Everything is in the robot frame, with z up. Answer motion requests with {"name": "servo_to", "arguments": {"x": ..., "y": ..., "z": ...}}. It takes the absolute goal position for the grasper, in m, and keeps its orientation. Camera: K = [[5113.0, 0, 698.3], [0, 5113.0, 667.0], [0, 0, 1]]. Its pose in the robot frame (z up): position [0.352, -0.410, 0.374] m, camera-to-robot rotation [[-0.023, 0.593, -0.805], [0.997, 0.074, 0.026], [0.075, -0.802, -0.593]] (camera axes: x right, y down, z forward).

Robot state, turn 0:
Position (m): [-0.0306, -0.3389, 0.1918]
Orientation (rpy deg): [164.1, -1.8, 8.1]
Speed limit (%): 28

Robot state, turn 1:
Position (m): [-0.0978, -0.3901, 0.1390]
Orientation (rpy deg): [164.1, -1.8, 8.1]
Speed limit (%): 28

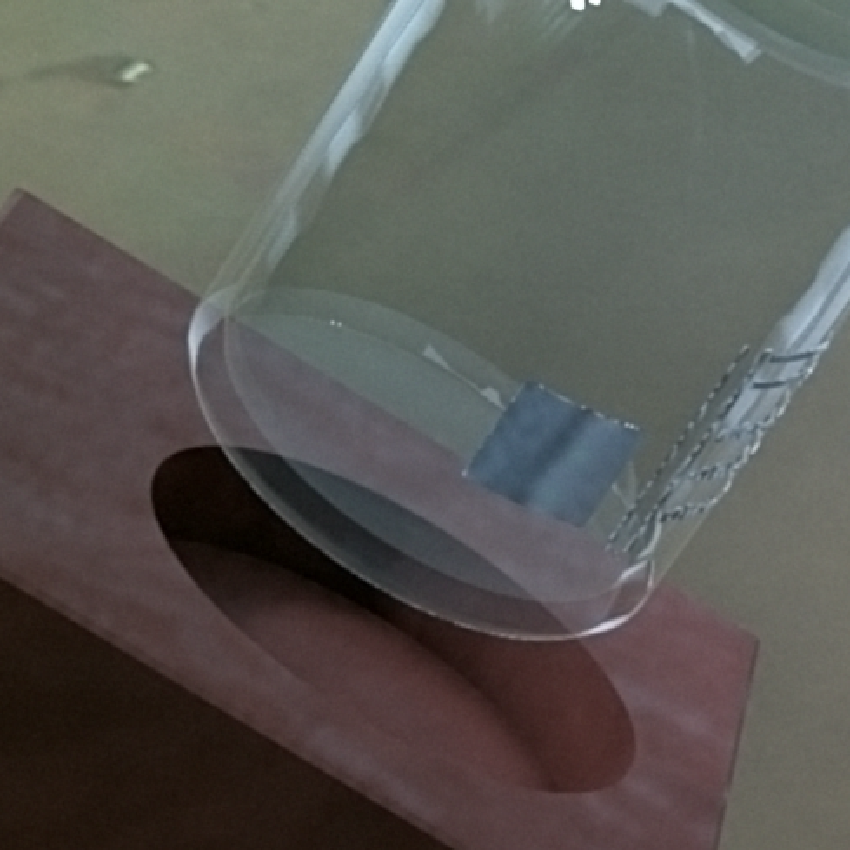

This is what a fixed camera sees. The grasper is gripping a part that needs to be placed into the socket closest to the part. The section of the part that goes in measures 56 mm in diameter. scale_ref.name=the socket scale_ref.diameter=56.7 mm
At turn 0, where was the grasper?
[-0.0306, -0.3389, 0.1918]
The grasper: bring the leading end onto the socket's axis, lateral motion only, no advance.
{"name": "servo_to", "arguments": {"x": -0.0746, "y": -0.3872, "z": 0.1428}}
